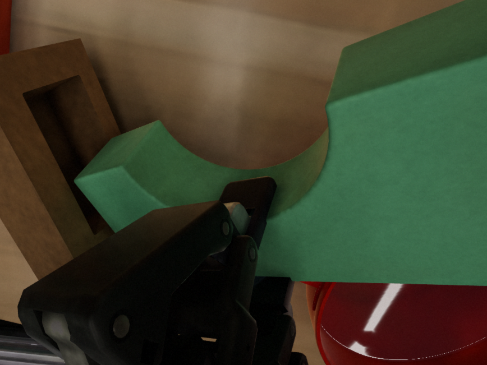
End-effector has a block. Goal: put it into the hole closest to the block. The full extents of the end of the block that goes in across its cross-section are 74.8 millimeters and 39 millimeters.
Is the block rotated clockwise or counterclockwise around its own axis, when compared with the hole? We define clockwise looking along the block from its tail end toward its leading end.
Counterclockwise

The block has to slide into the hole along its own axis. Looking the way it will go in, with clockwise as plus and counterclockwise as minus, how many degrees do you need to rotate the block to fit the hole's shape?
+13°

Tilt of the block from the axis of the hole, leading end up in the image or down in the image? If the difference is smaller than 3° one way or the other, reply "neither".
neither

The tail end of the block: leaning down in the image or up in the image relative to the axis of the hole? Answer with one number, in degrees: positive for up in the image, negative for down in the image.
1

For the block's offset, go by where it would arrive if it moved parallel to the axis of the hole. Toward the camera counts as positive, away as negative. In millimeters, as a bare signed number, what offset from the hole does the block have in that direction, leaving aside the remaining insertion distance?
-19.1

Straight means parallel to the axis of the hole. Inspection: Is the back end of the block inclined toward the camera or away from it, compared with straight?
The back end is inclined 4° toward the camera.

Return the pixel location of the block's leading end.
(130,210)

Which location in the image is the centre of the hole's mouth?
(87,155)

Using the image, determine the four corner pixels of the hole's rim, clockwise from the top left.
(21,93), (79,74), (135,200), (94,236)

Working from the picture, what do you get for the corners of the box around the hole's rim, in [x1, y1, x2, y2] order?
[21, 74, 135, 236]

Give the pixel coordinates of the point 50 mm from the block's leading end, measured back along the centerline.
(203,198)

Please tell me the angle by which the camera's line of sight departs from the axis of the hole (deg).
44°

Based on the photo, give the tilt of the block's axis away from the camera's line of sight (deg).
44°

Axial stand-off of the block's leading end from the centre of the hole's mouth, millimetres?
4.8 mm

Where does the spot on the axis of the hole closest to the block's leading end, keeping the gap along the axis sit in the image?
(93,153)

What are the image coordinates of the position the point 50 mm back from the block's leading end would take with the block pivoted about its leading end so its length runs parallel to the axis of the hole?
(207,199)

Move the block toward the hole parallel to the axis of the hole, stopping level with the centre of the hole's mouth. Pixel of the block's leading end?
(124,210)

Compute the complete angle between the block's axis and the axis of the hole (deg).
4°
